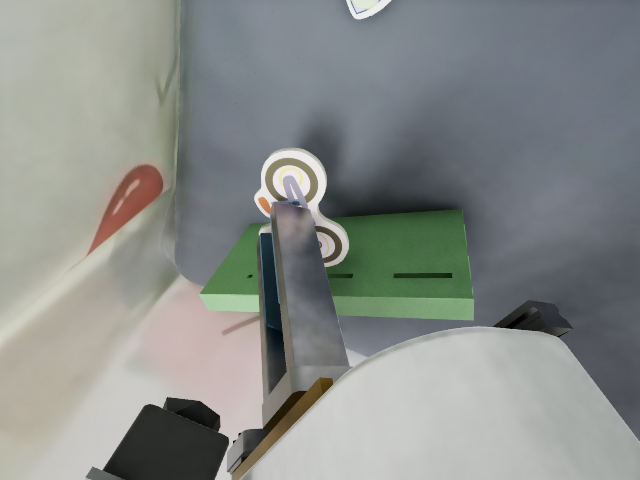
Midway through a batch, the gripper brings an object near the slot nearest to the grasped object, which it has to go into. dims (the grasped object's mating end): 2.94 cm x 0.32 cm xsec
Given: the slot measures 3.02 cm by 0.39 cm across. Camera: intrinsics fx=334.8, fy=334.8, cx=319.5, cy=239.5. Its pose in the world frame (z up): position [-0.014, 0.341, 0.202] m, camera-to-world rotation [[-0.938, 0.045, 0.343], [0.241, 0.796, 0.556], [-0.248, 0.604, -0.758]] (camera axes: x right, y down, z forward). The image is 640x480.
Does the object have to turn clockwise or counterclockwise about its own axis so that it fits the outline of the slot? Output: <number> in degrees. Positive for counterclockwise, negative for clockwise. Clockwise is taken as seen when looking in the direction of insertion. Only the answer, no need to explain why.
-6
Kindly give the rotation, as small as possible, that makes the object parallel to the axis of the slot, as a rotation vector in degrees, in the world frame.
[1, 0, -1]
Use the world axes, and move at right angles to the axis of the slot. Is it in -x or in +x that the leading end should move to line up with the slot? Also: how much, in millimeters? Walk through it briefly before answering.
Move right ≈ -1.6 mm, along [-0.91, 0.00, -0.42]
Move away from the camera ≈ 3.1 mm, along [0.42, 0.00, -0.91]
x: -1.6 × -0.91 + 3.1 × 0.42 = 2.8 mm
So: +x, 2.8 mm
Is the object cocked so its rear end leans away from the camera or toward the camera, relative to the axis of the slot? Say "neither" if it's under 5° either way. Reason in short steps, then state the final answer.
Leading end at [327, 265]
50 mm back along its center line: [301, 188]
If it were straight, that would be at [304, 187]
The difference has a component of 0.3 px toward the camera
At about 0.87 px/mm, that's 0.3 / 0.87 = 0.3 mm
Its rear end leans asin(0.3 / 50) = 0° that way
So: neither
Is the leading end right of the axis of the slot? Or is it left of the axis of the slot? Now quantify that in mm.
Right, 1.6 mm
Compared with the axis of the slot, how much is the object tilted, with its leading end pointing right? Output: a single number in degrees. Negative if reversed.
+1
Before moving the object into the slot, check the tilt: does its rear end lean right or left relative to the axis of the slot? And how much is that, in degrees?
Left, 1°
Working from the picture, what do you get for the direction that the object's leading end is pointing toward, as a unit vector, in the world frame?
[-0.02, 1.00, -0.02]
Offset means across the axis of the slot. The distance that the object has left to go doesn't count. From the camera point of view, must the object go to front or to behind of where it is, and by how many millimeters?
To behind, 3.1 mm
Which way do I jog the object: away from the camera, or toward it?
away
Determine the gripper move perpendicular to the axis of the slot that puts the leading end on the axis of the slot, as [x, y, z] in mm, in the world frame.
[2.8, 0.0, -2.2]
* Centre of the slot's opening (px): [327, 275]
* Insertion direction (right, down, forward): [0.24, 0.80, 0.56]
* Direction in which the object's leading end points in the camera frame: [0.26, 0.79, 0.56]
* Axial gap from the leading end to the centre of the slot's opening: 10.3 mm
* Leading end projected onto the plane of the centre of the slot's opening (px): [331, 278]
